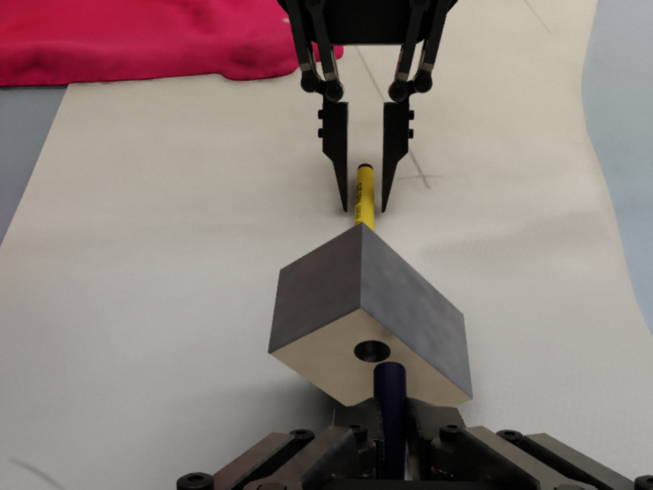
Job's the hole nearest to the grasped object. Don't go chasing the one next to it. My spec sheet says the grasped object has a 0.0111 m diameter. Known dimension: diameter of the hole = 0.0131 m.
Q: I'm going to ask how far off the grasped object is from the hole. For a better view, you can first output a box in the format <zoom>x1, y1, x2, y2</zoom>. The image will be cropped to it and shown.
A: <zoom>320, 300, 510, 490</zoom>
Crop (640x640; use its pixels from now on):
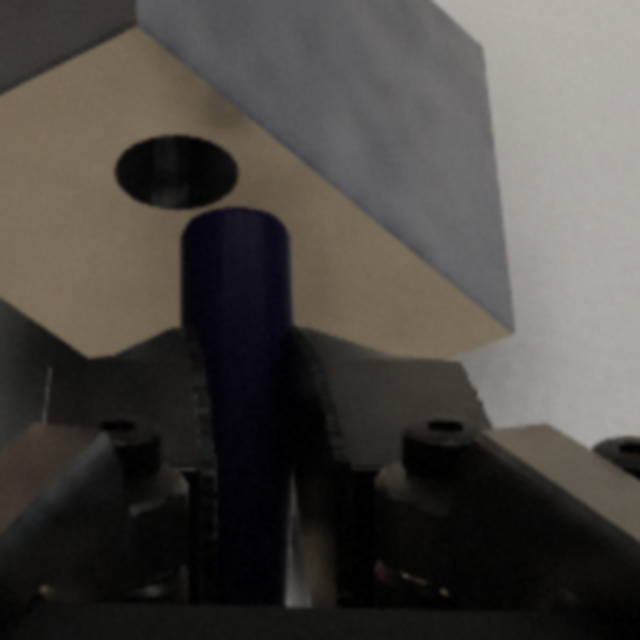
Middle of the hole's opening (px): (176, 173)
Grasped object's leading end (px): (235, 230)
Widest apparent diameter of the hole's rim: 124 px
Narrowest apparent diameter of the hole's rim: 74 px
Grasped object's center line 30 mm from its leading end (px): (240, 523)
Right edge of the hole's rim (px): (238, 174)
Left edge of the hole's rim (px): (114, 172)
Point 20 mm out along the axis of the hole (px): (174, 337)
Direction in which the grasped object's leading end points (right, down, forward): [0.04, -0.80, 0.60]
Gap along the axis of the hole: 9.7 mm
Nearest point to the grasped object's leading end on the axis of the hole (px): (175, 250)
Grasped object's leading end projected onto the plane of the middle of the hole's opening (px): (234, 152)
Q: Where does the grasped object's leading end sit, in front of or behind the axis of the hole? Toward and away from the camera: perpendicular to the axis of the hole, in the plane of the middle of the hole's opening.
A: In front
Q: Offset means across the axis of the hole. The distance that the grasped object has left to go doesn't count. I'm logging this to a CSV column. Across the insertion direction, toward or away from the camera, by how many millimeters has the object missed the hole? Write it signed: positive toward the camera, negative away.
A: 3.7
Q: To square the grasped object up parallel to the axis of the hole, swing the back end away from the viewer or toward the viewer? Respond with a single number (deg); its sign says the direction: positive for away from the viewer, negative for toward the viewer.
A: -8.7
